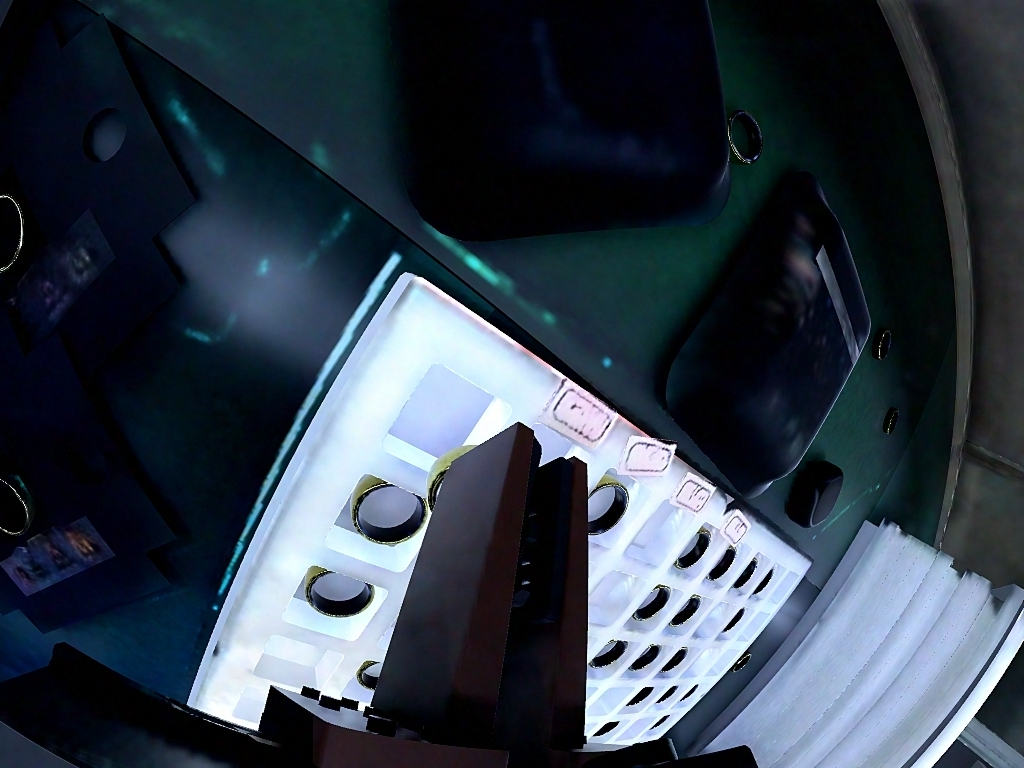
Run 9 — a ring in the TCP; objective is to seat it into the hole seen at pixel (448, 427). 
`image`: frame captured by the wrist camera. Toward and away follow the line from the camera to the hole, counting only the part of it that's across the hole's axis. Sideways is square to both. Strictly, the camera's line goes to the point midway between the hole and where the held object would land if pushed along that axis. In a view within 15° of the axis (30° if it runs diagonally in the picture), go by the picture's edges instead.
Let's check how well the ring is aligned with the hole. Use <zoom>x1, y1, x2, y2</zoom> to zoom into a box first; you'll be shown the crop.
<zoom>270, 310, 560, 600</zoom>
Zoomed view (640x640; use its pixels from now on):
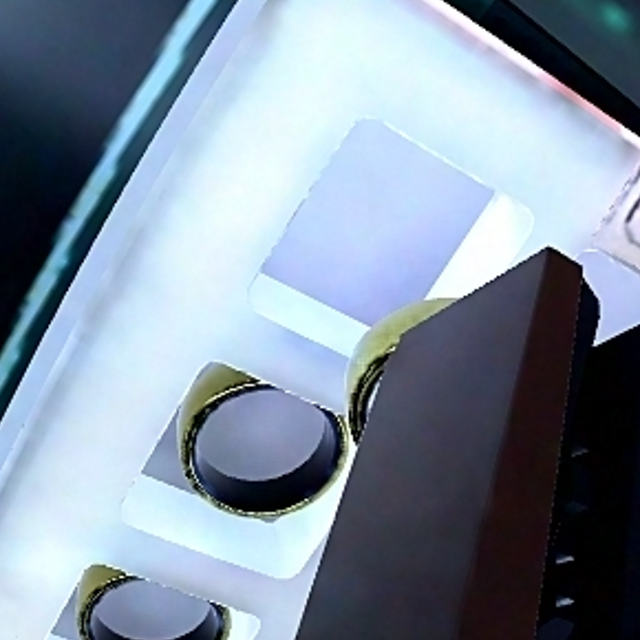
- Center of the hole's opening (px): (393, 259)
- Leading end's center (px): (440, 377)
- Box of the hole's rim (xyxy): [241, 110, 538, 388]
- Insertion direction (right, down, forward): [-0.37, -0.30, 0.88]
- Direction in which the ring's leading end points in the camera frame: [-0.23, -0.40, 0.89]
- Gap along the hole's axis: 9.1 mm
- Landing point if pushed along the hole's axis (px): (419, 343)
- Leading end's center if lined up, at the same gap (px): (413, 290)

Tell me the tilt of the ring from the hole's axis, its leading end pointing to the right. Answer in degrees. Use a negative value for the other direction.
10

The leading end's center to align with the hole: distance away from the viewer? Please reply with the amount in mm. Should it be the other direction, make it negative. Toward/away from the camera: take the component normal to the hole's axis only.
-12.2

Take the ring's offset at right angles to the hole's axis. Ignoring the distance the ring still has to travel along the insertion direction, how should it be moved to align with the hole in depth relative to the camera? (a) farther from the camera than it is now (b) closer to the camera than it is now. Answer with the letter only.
b

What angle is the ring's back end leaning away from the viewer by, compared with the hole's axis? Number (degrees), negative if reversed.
1
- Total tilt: 10°
